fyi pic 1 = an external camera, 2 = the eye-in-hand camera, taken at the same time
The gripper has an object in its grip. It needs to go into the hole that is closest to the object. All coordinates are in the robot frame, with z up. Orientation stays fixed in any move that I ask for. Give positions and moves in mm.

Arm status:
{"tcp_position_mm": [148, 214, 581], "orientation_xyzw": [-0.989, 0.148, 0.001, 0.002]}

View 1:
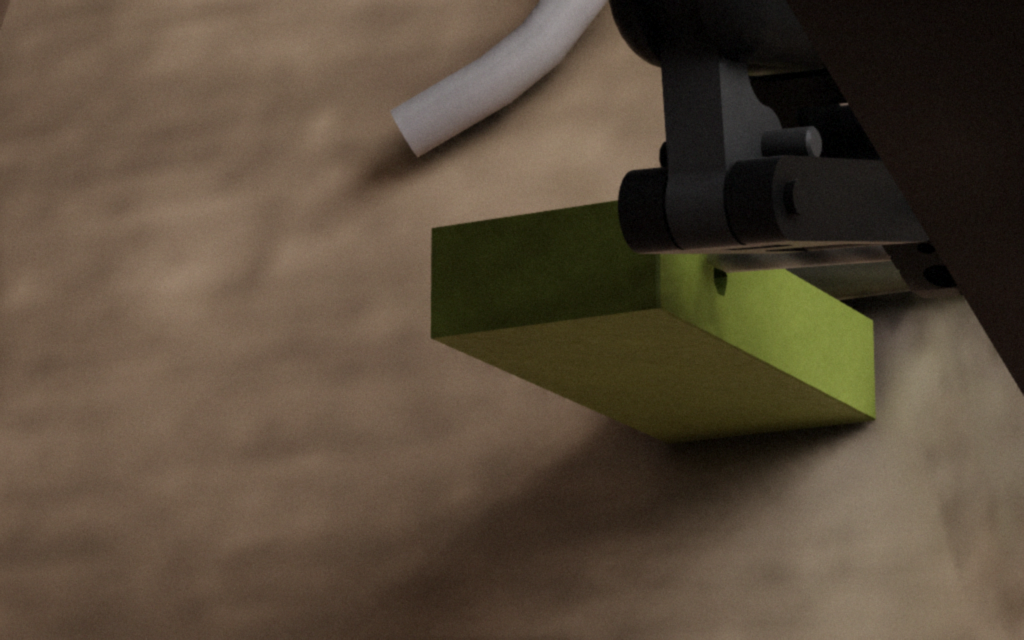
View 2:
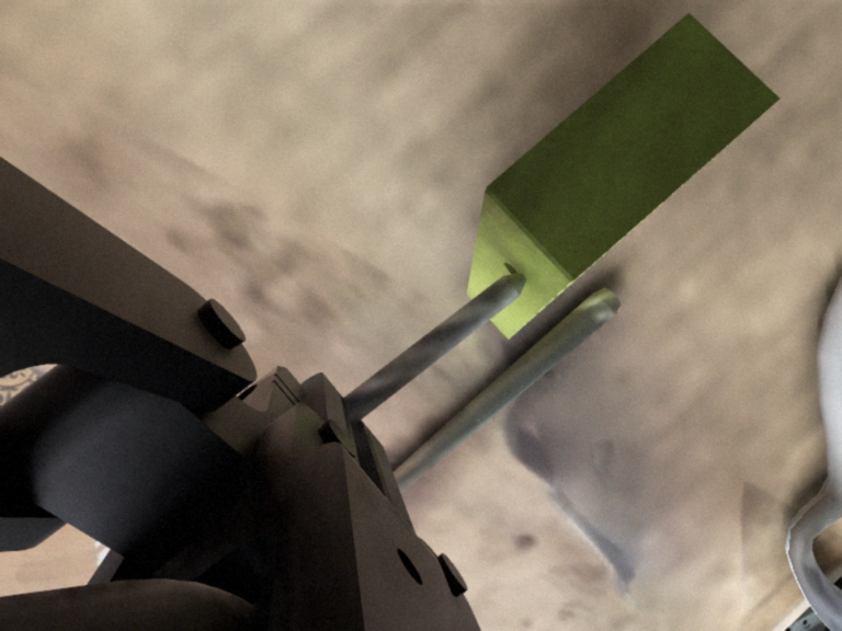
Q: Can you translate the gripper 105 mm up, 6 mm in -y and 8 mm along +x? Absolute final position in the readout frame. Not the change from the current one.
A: [156, 208, 686]
